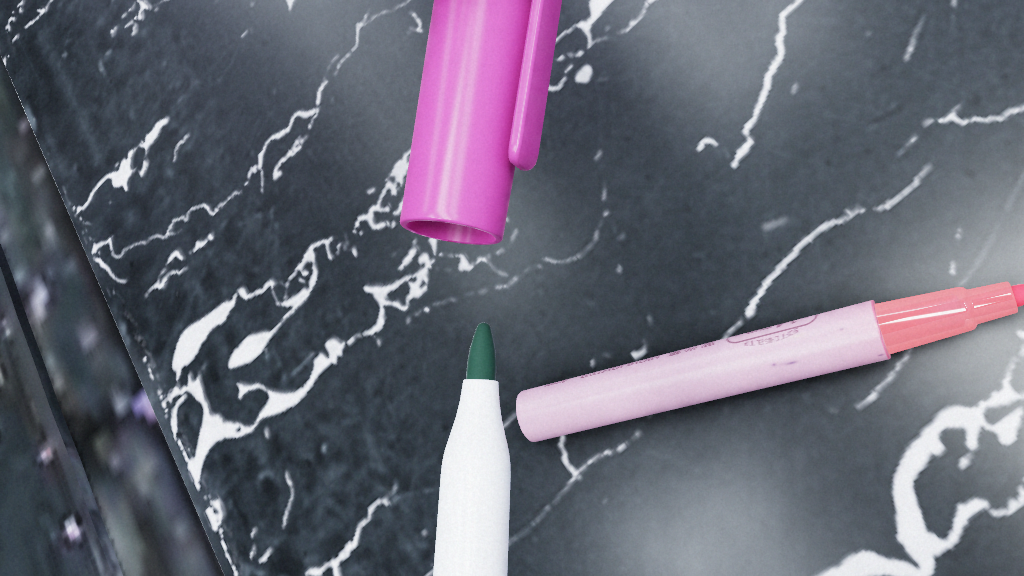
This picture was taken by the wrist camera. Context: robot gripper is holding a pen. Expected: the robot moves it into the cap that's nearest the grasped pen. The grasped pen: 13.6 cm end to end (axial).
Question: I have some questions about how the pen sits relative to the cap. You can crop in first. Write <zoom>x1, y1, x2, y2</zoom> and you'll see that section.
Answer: <zoom>270, 140, 700, 570</zoom>
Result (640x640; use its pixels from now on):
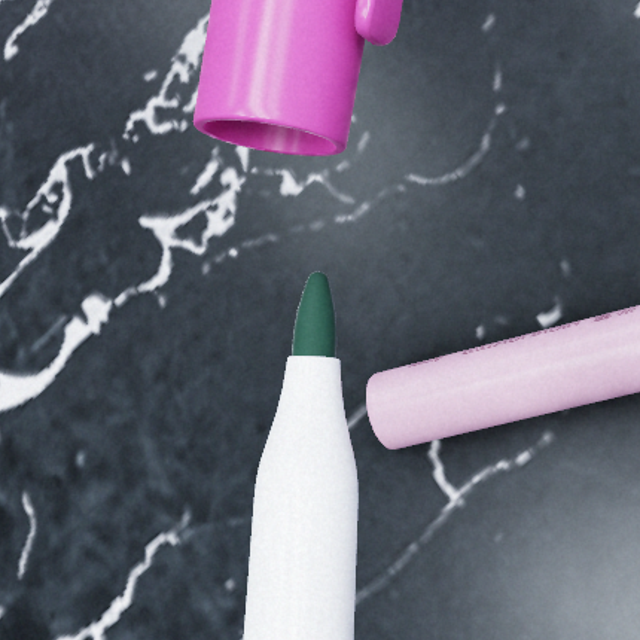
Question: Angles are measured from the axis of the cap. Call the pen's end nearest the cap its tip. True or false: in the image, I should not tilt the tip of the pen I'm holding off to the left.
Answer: True
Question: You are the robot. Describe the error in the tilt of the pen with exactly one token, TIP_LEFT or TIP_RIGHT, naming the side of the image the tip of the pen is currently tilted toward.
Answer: TIP_LEFT
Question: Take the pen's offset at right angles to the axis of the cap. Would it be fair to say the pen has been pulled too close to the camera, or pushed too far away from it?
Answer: pushed
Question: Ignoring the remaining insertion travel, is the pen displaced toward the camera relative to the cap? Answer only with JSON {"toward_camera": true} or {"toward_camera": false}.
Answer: {"toward_camera": false}
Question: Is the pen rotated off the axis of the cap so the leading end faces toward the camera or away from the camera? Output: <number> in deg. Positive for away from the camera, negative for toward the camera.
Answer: 1
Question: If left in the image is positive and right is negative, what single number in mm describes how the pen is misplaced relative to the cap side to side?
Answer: -5.1 mm
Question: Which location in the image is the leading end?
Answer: (318,271)
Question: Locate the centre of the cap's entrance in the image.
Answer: (269,137)
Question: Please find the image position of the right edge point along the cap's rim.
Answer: (335,148)
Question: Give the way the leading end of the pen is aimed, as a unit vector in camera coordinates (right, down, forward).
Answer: [0.05, -0.99, 0.16]
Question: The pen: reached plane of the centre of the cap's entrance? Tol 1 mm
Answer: No
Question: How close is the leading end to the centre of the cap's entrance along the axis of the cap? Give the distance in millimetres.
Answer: 7.1 mm
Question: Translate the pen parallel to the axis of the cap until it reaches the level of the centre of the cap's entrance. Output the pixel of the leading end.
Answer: (331,183)
